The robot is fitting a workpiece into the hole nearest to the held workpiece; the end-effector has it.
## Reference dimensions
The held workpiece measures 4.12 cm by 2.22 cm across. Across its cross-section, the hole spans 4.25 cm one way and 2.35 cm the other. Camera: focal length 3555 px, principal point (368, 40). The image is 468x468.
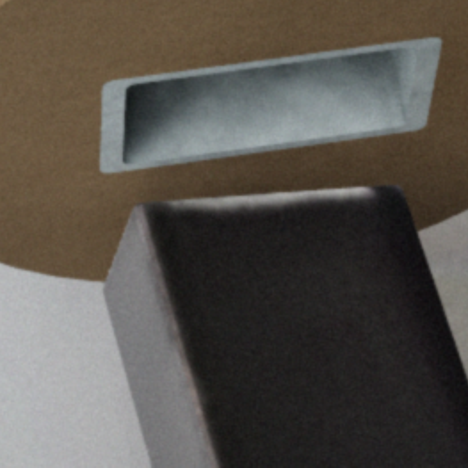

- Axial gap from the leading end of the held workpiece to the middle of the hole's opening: 15.8 mm
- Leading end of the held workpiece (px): (250, 234)
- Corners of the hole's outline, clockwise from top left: (125, 85), (419, 45), (404, 126), (122, 165)
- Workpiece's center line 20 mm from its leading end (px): (286, 349)

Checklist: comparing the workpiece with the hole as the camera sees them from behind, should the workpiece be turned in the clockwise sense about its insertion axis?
No

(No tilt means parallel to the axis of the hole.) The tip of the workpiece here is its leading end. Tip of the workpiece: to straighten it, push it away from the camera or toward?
Toward

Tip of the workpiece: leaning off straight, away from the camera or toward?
Away
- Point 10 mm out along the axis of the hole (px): (281, 166)
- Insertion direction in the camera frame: [-0.20, -0.85, 0.49]
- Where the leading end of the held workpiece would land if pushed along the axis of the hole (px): (231, 140)

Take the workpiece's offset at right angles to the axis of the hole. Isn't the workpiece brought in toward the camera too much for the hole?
No

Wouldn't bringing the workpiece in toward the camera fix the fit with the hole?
Yes
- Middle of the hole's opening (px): (268, 106)
